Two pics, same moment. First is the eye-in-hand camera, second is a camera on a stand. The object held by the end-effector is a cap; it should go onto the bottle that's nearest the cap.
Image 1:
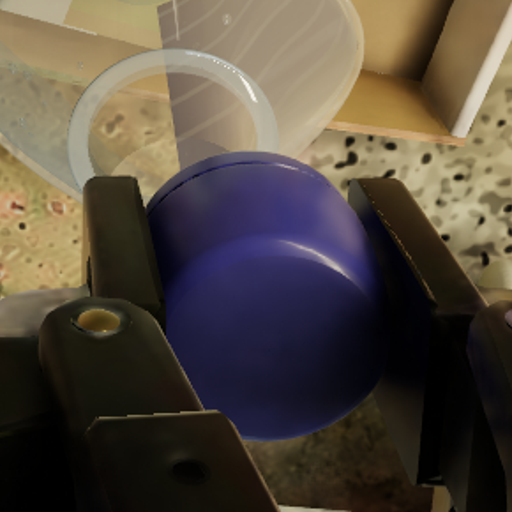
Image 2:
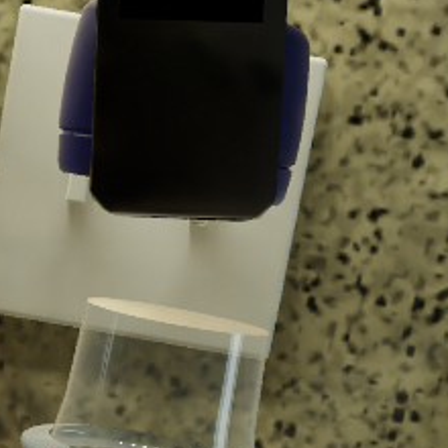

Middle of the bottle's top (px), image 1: [180, 208]
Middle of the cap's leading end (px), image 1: [243, 245]
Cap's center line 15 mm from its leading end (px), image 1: [261, 313]
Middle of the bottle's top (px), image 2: [178, 315]
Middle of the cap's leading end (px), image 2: [169, 188]
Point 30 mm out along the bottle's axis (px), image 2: [224, 73]
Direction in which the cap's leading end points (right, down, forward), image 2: [-0.16, 0.98, 0.15]
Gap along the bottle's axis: 15.0 mm
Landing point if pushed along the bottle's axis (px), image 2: [147, 305]
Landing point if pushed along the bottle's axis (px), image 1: [230, 185]
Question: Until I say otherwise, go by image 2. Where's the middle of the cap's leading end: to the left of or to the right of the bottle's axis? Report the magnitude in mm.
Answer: 4.0 mm left
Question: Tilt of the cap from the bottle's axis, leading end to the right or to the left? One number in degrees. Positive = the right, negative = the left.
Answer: 1
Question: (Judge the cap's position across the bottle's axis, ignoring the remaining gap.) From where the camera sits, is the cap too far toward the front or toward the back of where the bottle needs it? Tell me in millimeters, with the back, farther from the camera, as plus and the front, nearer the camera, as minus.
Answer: +6.8 mm
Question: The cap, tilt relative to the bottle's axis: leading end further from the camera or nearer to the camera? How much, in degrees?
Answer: 1° nearer
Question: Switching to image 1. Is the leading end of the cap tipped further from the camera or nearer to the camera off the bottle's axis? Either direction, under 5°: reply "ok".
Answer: ok
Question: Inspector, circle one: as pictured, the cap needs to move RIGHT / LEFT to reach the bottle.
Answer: Left
